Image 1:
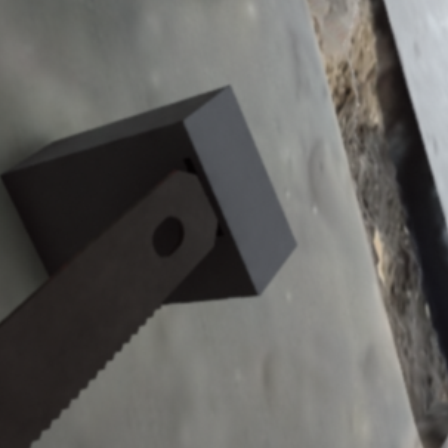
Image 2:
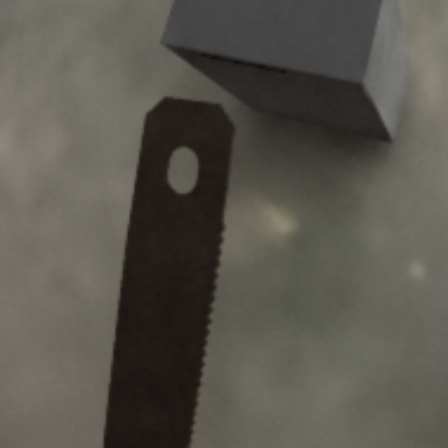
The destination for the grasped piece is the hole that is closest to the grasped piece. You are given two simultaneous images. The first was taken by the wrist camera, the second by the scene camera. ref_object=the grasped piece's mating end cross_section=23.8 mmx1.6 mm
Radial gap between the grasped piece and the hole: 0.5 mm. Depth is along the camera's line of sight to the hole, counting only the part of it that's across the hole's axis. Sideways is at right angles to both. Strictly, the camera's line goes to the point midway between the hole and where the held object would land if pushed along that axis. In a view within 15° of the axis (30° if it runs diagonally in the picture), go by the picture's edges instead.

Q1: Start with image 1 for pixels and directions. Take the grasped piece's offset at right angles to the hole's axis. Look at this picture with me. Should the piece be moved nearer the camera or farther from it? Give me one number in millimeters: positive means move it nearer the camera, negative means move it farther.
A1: -11.3 mm
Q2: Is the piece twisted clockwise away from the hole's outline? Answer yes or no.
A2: Yes
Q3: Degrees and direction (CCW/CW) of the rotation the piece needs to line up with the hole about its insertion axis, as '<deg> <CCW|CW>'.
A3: 3.8 CCW
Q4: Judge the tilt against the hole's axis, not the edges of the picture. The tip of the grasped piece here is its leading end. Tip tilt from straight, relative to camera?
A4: 12.5° toward the camera.
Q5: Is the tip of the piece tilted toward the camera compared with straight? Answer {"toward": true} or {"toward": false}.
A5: {"toward": true}
